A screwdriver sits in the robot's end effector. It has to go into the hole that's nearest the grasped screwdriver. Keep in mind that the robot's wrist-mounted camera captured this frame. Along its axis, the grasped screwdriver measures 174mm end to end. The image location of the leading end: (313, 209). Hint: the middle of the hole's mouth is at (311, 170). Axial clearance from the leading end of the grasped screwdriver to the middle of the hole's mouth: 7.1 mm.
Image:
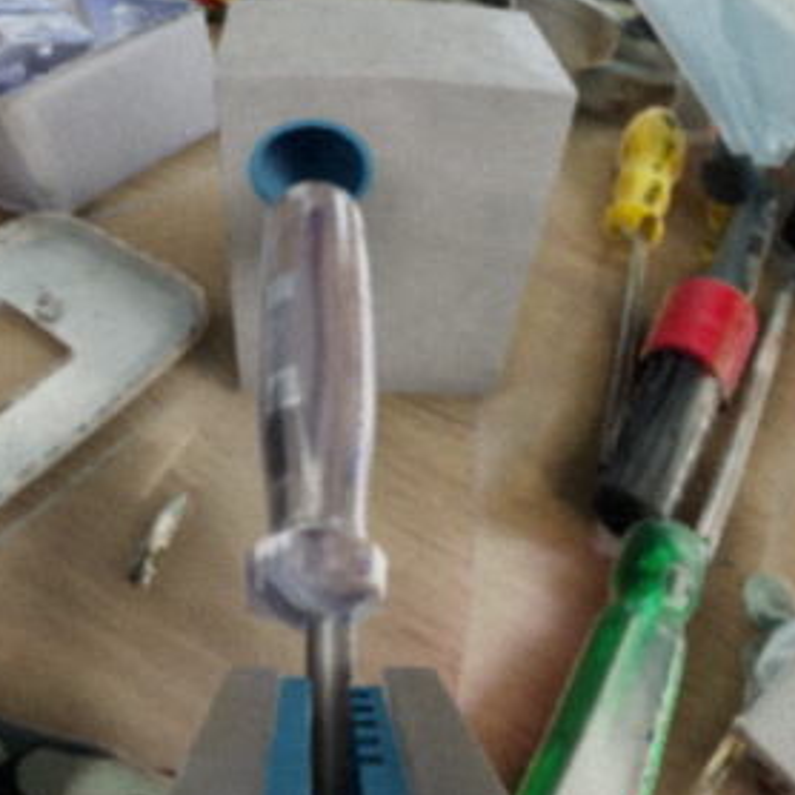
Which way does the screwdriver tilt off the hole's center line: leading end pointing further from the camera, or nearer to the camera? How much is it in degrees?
0 degrees
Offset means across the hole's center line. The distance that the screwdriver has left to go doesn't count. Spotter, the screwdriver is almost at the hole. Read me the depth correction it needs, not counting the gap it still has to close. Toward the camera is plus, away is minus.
+4.2 mm
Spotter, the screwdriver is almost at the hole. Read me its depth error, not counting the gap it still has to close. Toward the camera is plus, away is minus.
-4.2 mm
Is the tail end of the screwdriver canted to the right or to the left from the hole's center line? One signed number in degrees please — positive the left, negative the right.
0
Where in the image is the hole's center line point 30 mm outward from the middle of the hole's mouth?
(313, 268)
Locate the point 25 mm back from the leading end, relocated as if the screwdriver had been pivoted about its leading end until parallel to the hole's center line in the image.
(315, 296)
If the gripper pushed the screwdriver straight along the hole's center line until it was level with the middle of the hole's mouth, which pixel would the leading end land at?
(313, 189)
